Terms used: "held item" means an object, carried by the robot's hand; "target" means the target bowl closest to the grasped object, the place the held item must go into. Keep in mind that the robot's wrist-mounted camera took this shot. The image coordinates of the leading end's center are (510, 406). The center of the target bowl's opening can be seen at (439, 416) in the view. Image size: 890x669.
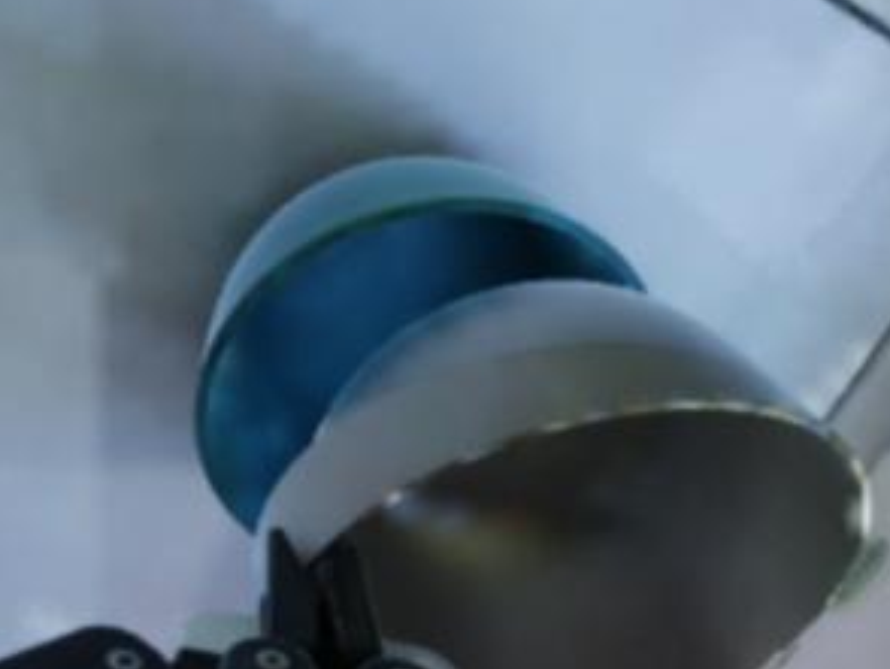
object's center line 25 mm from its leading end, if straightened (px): (543, 480)
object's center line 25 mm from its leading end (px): (538, 488)
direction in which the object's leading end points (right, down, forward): [-0.21, -0.56, 0.80]
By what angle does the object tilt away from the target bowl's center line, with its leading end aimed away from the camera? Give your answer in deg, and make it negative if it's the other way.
-3.8
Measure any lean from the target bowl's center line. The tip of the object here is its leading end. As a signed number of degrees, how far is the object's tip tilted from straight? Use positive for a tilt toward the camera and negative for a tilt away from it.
+3.8°
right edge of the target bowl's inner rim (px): (650, 331)
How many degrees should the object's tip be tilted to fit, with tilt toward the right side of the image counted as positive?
-3.5°
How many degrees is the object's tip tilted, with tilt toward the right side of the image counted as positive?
3.5°
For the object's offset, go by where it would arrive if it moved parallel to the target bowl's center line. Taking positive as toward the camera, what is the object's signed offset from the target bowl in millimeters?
+8.5 mm
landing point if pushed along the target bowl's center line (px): (492, 367)
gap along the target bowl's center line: 15.0 mm
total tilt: 5.2 degrees
